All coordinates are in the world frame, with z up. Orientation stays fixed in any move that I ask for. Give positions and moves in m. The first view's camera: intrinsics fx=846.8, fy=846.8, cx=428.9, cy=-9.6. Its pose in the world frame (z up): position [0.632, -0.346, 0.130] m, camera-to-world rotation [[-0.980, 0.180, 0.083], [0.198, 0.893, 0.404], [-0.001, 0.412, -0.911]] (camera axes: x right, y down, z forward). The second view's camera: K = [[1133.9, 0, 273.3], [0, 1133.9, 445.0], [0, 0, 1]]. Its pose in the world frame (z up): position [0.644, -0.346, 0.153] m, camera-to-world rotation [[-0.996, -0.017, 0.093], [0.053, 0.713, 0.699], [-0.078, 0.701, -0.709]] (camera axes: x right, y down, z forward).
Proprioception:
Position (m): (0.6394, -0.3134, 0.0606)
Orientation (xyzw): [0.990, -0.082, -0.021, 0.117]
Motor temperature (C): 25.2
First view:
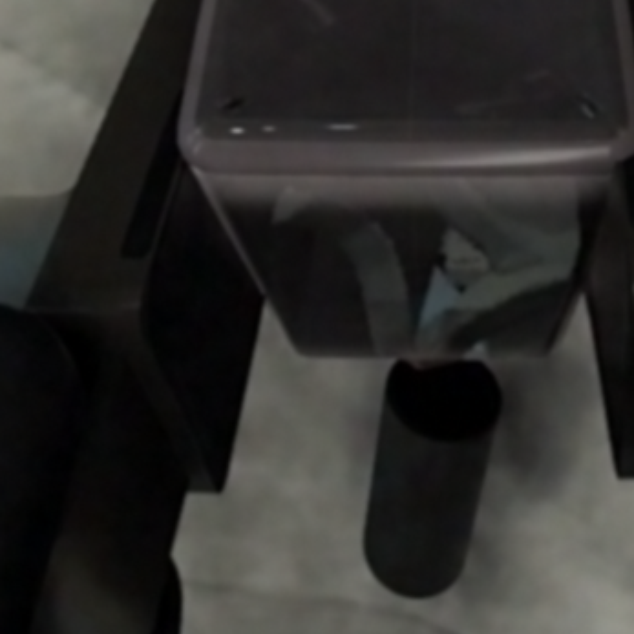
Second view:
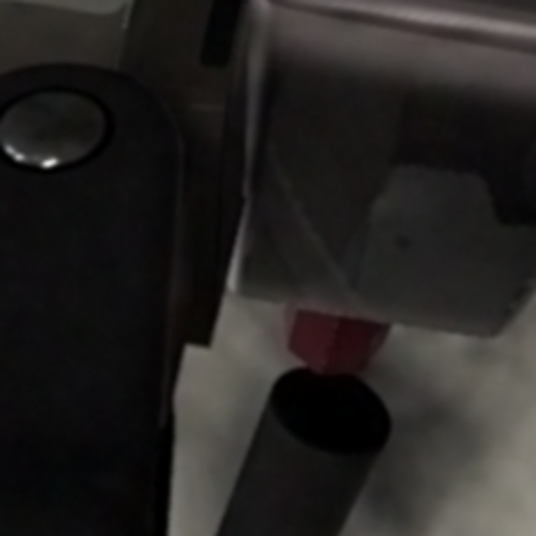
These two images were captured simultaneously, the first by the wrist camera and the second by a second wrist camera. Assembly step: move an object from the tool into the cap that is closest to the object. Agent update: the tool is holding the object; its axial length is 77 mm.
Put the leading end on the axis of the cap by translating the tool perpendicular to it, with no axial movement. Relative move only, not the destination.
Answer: (-0.0037, 0.0013, -0.0001)
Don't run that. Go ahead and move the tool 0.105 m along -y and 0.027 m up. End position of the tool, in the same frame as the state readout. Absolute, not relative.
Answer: (0.6394, -0.4184, 0.0876)
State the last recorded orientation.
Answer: [0.990, -0.082, -0.021, 0.117]
